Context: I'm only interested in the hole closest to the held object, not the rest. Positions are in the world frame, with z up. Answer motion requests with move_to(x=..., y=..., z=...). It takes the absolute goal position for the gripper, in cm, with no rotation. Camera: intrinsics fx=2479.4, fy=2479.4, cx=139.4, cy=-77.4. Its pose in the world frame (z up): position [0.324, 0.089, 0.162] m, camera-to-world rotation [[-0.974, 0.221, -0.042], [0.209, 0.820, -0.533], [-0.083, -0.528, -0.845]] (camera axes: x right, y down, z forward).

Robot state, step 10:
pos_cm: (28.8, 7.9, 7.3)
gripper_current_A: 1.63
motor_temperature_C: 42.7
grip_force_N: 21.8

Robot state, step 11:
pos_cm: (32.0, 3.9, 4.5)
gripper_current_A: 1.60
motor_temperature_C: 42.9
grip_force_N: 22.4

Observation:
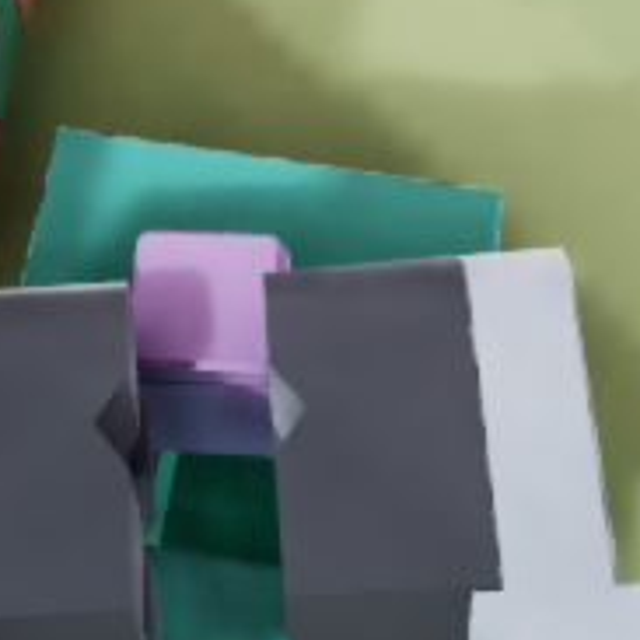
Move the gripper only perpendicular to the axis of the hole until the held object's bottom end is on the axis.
move_to(x=32.0, y=4.2, z=4.5)
